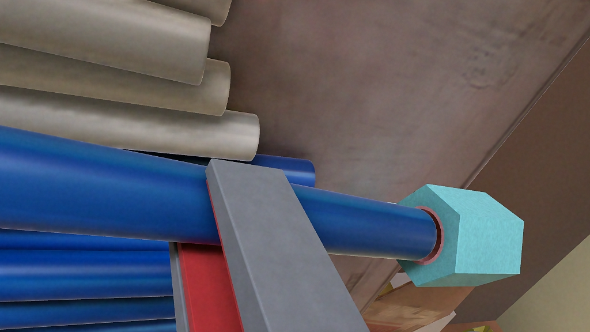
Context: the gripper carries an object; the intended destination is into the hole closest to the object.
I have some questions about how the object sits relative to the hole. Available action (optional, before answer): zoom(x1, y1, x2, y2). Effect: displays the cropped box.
zoom(270, 120, 480, 330)
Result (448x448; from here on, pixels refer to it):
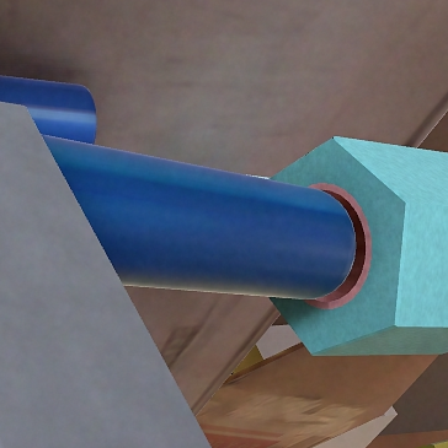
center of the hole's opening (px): (321, 244)
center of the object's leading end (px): (309, 243)
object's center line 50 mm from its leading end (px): (125, 217)
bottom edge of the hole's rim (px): (321, 301)
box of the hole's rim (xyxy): [283, 189, 365, 301]
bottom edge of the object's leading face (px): (307, 299)
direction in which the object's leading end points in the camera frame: [0.83, 0.19, 0.53]
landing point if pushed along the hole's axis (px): (327, 244)
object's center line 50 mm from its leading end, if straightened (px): (101, 229)
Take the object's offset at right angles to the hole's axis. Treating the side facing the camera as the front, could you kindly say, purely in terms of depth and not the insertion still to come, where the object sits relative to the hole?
In front of it
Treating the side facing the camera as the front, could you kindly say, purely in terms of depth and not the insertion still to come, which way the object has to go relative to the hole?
Toward the back
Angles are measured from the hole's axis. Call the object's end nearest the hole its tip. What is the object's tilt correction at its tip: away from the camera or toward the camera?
The tip needs 8° toward the camera.
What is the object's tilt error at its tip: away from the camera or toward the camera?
The tip is off by 8° away from the camera.
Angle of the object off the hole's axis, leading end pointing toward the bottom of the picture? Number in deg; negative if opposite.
3
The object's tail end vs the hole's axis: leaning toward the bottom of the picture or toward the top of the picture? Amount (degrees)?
up, 3°
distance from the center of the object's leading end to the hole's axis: 1.8 mm
